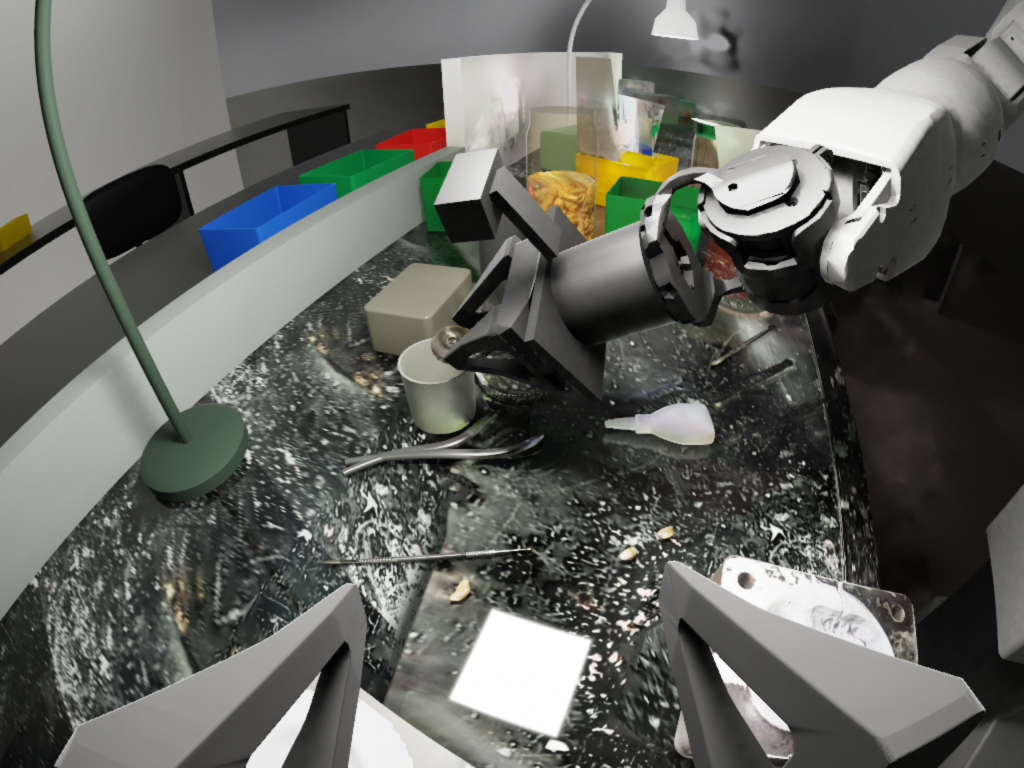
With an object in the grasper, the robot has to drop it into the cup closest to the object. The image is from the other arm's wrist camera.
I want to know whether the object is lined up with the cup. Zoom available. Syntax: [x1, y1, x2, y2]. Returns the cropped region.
[310, 280, 520, 490]
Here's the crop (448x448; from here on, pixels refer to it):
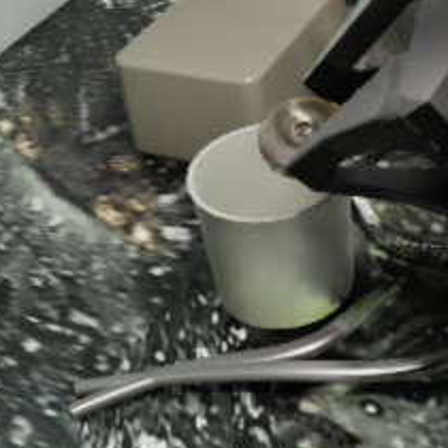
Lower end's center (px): x=305, y=141
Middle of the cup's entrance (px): x=268, y=169
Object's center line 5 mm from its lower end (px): x=303, y=132
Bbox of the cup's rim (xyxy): [192, 125, 345, 218]
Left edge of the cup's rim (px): x=191, y=179
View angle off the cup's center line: 54 degrees
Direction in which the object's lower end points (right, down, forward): [0.03, 0.50, 0.86]
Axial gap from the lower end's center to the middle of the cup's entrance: 24.8 mm
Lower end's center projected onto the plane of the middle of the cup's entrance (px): x=312, y=200
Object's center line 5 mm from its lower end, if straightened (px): x=304, y=128
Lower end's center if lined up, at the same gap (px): x=260, y=111
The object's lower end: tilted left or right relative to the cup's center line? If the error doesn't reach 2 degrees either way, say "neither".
Right
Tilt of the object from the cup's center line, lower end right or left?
Right
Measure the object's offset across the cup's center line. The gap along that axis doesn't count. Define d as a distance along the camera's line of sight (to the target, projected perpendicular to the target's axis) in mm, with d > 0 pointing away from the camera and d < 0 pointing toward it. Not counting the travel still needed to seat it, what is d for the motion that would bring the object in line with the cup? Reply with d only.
21.3
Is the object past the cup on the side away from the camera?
No
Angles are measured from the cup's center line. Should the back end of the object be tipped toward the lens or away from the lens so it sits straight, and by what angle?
Away from the lens, 20°
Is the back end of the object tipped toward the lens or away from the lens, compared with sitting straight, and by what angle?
Toward the lens, 20°
